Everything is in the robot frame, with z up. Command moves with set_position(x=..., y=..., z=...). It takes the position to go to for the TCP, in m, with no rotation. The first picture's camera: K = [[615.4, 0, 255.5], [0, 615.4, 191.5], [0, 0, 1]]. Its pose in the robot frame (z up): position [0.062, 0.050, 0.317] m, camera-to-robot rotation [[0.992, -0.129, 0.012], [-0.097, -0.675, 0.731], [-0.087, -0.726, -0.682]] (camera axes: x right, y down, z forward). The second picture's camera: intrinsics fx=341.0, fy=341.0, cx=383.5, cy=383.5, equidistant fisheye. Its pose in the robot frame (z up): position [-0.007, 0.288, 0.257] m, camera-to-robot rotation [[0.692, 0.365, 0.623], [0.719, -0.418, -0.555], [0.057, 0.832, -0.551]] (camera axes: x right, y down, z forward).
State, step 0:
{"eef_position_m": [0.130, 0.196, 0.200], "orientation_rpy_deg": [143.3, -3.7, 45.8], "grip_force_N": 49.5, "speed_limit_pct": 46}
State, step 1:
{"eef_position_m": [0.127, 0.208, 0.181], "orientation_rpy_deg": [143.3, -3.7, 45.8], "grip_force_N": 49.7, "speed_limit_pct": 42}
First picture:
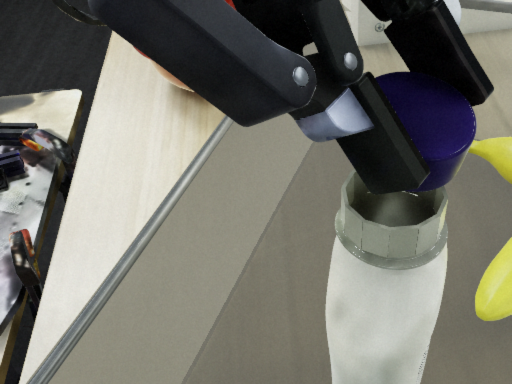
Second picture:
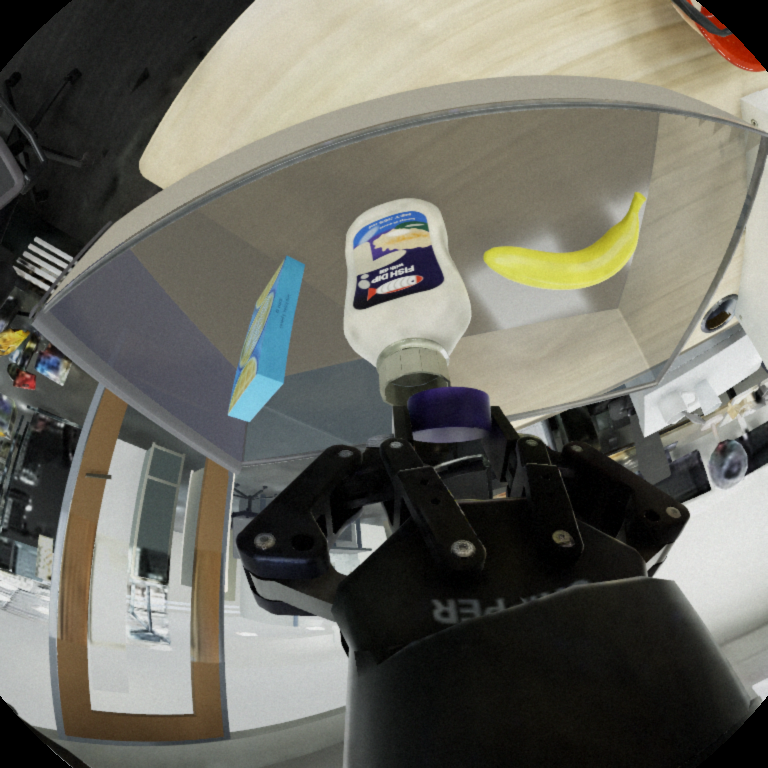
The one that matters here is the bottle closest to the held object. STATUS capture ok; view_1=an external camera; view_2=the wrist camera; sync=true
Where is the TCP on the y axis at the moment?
0.208
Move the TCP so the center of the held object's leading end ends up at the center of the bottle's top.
set_position(x=0.121, y=0.194, z=0.172)
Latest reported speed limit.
42%
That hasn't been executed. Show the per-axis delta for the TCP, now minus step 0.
[-0.003, 0.012, -0.019]
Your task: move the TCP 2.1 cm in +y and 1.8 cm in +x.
set_position(x=0.145, y=0.229, z=0.181)
